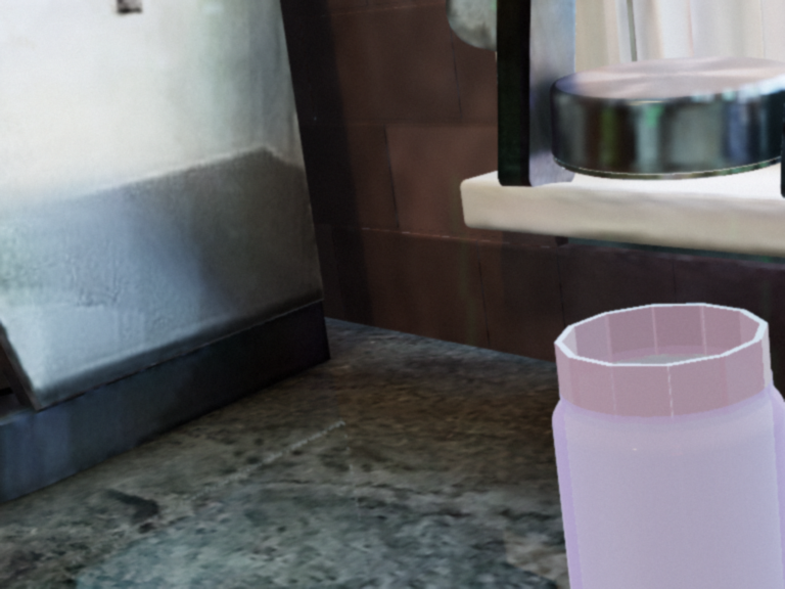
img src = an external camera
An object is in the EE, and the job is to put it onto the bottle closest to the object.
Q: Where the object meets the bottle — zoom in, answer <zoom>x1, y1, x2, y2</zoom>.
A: <zoom>365, 0, 785, 420</zoom>
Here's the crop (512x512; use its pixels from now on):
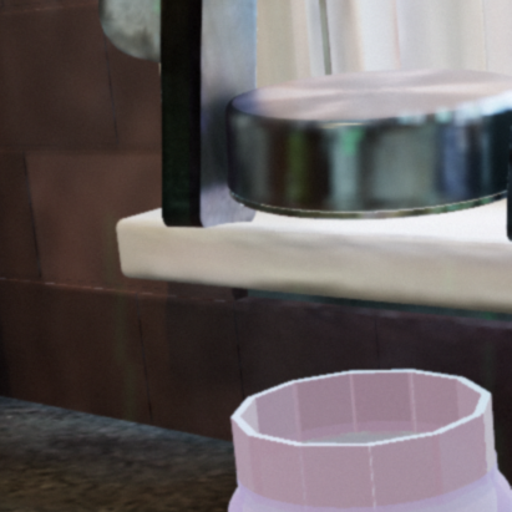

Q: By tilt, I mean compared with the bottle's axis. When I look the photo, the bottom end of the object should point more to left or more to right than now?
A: right

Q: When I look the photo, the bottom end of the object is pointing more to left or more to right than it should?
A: left

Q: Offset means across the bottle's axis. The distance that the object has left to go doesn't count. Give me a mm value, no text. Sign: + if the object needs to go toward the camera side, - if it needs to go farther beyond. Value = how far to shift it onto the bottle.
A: 8

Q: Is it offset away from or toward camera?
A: Away

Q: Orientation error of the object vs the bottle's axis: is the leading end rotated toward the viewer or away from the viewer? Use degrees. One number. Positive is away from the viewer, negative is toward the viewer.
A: 4

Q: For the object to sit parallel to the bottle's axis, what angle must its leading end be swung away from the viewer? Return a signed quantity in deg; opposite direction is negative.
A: -4

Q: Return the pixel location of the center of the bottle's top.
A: [359, 405]

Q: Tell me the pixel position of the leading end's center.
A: [377, 184]

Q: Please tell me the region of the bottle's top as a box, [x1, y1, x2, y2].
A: [233, 369, 490, 446]

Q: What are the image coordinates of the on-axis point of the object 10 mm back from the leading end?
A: [376, 118]

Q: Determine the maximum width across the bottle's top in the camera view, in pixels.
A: 257

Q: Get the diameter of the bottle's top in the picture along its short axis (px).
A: 75

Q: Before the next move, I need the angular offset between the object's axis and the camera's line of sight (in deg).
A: 77

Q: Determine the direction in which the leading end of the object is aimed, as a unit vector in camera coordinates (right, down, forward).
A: [0.10, 0.94, 0.32]

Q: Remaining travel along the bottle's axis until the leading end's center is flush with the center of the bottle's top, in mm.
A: 32 mm

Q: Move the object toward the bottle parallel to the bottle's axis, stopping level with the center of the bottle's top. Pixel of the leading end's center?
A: [394, 387]

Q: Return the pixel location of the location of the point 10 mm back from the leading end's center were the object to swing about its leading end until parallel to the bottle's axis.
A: [372, 118]

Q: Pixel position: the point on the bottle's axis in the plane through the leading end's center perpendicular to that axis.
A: [341, 196]

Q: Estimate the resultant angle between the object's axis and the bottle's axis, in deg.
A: 5
